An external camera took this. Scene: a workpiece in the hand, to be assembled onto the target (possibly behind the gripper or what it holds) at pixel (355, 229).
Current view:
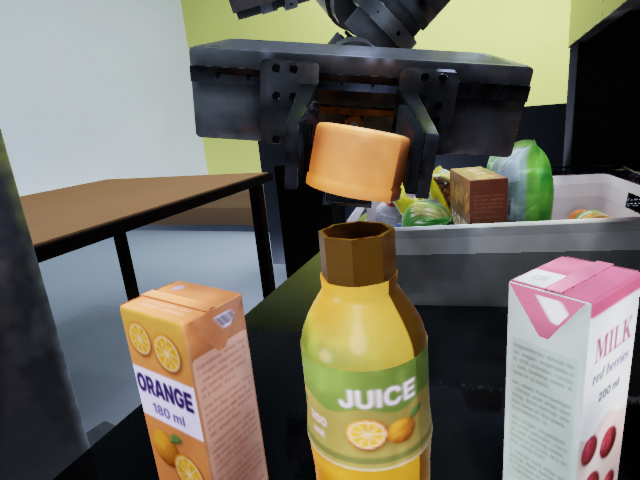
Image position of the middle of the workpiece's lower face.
(352, 188)

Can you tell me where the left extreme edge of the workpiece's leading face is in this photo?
(305, 180)

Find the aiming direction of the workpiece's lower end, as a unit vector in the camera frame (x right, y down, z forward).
[-0.16, 0.94, 0.30]

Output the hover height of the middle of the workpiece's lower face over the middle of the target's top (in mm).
14 mm

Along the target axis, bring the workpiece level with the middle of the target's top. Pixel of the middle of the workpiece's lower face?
(355, 229)

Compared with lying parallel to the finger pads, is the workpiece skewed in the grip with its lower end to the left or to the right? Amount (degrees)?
left, 6 deg

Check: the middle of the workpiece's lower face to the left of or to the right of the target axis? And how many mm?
0 mm

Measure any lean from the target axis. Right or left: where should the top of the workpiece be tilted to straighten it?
left

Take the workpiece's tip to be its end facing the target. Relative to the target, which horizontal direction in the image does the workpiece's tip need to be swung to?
Right
